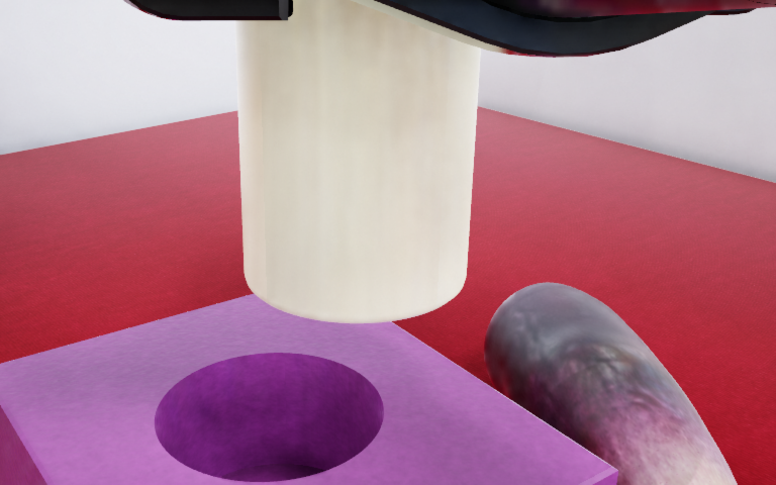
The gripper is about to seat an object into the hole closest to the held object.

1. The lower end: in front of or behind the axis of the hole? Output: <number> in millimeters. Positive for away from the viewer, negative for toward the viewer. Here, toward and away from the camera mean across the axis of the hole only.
11
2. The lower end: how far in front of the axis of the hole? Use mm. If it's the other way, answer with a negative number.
-11
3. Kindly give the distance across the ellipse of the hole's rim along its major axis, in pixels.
229
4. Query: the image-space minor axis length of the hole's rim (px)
129
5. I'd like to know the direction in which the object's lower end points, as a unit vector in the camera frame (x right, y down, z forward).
[-0.03, 0.93, 0.37]
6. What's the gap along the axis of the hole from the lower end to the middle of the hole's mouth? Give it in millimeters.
27 mm
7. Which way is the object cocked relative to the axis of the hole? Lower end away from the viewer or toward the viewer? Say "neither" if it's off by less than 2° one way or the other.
neither
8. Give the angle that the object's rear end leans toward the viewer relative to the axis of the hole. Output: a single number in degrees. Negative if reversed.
-1.4
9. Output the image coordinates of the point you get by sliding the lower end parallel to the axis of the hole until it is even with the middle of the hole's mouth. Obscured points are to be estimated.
[354, 382]
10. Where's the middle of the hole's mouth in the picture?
[270, 409]
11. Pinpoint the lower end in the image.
[355, 277]
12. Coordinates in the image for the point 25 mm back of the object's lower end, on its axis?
[357, 170]
